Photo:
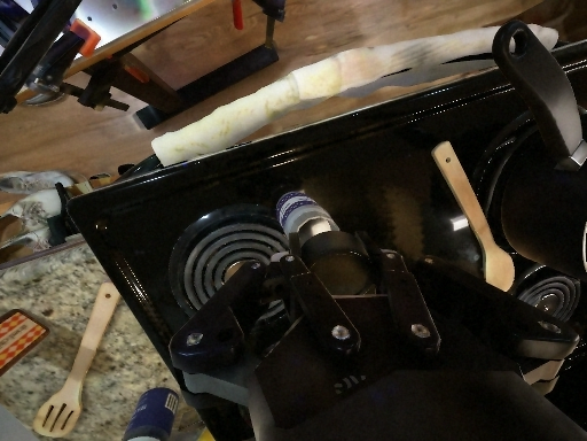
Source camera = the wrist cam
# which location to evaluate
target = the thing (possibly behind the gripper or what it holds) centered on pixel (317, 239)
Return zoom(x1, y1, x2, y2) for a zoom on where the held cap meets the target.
zoom(260, 190, 380, 310)
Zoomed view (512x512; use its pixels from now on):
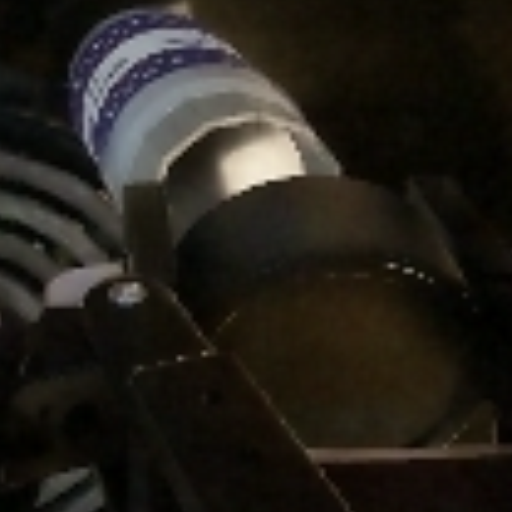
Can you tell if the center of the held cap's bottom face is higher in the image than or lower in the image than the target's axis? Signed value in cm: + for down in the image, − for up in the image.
0.19
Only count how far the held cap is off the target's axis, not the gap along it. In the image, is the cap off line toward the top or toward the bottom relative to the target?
Toward the bottom
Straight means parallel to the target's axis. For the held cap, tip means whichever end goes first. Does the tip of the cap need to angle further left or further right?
Further left
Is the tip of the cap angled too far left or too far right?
Too far right
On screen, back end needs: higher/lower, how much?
Higher, 12°
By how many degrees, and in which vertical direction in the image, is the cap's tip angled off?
12° up
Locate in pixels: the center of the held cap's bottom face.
(303, 290)
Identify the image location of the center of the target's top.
(246, 211)
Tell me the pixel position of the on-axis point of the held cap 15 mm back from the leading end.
(322, 353)
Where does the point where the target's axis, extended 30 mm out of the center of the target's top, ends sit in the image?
(300, 278)
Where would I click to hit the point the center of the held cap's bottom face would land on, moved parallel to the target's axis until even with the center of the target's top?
(248, 221)
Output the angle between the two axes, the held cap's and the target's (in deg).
14
